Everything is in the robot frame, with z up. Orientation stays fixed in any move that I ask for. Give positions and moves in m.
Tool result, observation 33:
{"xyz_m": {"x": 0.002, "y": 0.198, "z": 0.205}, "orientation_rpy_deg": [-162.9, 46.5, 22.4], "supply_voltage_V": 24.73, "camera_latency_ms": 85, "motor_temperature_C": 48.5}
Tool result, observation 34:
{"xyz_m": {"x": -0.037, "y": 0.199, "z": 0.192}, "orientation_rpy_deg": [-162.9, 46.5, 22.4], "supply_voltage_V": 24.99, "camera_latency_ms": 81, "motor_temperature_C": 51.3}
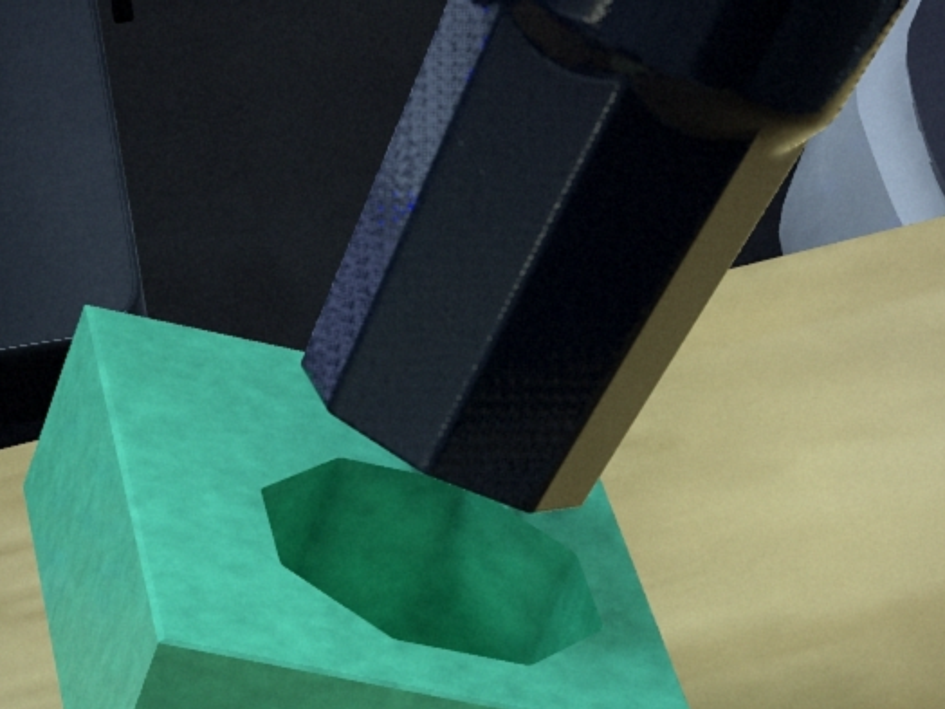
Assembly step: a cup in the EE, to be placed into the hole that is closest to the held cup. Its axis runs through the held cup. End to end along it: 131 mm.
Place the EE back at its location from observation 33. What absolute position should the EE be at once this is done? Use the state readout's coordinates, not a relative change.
{"x": 0.002, "y": 0.198, "z": 0.205}
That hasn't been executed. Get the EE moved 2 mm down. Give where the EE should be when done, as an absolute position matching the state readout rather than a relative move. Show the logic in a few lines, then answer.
Now at {"x": -0.037, "y": 0.199, "z": 0.192}
Move by {"x": 0.000, "y": 0.000, "z": -0.002}
x: -0.037 + 0.000 = -0.037
y: 0.199 + 0.000 = 0.199
z: 0.192 - 0.002 = 0.190
=> {"x": -0.037, "y": 0.199, "z": 0.190}
